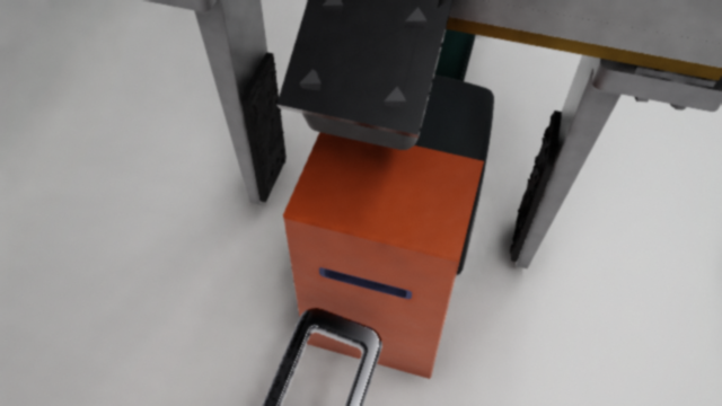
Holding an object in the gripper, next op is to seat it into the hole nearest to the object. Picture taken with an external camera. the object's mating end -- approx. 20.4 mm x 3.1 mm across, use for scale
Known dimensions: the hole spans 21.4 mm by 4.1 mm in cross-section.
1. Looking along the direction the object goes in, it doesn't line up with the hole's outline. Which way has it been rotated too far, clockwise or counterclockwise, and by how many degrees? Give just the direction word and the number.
clockwise 9
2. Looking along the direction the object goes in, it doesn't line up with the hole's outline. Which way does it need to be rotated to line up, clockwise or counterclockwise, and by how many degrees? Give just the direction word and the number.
counterclockwise 9
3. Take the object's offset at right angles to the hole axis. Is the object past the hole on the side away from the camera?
No
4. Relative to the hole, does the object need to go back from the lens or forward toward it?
Back from the lens, 3.4 mm.
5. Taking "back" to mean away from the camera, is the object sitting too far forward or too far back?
too far forward
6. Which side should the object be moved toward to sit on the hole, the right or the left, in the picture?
right
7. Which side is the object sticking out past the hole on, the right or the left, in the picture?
left
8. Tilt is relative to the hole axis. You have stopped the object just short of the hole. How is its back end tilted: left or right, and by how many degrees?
Left, 2°
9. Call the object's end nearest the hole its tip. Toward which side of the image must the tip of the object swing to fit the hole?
Left
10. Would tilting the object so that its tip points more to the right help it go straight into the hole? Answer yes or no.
no
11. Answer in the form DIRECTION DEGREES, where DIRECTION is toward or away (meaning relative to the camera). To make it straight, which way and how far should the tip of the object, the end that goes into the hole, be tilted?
toward 4
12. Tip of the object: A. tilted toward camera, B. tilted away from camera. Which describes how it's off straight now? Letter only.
B
